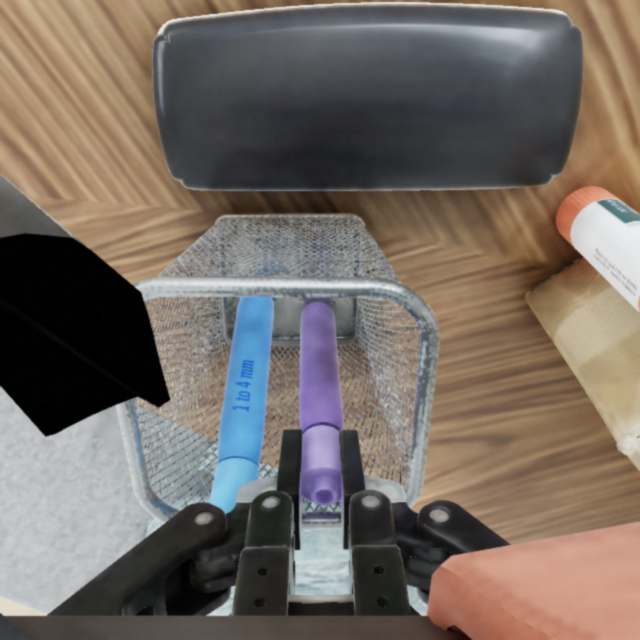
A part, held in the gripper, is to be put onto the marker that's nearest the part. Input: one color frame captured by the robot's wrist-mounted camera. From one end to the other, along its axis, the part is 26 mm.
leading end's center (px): [321, 441]
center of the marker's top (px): [322, 438]
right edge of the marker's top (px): [344, 438]
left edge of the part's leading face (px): [299, 441]
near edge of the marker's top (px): [322, 421]
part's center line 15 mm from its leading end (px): [322, 471]
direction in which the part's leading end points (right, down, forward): [-0.02, -0.51, 0.86]
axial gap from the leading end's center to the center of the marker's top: 2.1 mm
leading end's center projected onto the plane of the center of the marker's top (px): [321, 437]
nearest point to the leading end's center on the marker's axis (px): [322, 442]
